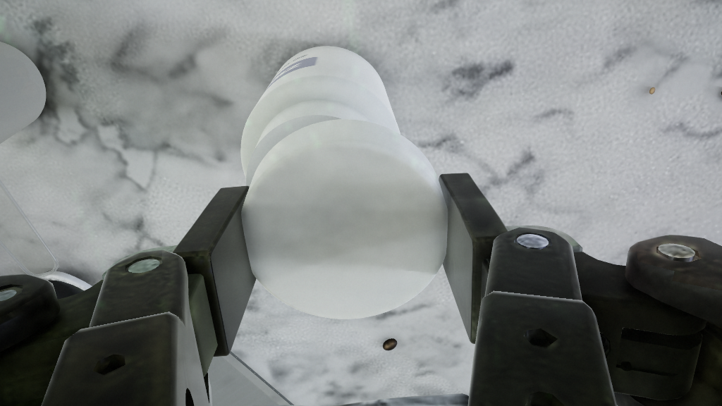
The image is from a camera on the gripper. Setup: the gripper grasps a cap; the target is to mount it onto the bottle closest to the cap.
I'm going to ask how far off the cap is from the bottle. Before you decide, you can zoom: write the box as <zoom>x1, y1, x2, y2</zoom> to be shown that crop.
<zoom>150, 40, 490, 380</zoom>
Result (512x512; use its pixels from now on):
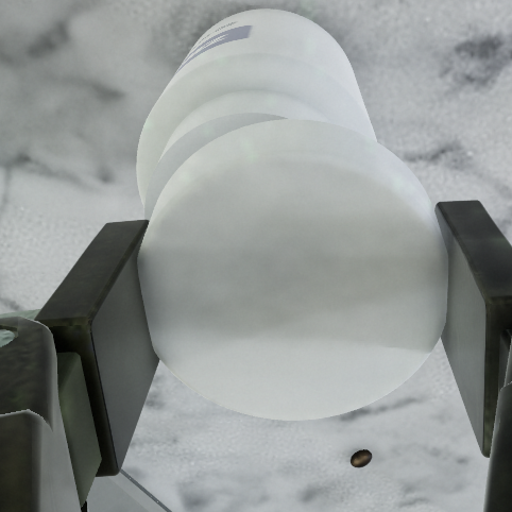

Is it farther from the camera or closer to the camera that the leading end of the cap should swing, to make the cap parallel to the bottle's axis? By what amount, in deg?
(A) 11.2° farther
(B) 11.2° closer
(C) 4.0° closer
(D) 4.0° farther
D

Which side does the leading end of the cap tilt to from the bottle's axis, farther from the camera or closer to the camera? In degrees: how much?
Closer, 4.0°

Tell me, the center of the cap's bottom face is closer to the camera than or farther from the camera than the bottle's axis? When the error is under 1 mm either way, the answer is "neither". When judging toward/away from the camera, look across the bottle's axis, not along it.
Closer

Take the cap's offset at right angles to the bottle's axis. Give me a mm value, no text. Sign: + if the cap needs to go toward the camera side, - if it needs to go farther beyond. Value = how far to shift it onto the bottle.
-2

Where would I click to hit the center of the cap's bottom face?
(294, 256)

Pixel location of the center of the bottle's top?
(254, 219)

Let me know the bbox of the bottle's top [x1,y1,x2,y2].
[144, 112, 364, 314]

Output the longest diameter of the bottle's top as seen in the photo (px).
220 px

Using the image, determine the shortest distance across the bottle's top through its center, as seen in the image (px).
199 px

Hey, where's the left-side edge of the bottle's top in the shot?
(143, 214)

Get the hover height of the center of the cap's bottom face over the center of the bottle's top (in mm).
20 mm

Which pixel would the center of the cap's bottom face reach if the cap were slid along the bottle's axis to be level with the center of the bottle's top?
(293, 209)

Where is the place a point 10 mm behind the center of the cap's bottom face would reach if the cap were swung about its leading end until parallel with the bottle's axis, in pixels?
(295, 285)

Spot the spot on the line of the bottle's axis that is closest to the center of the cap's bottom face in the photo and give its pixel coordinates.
(249, 267)
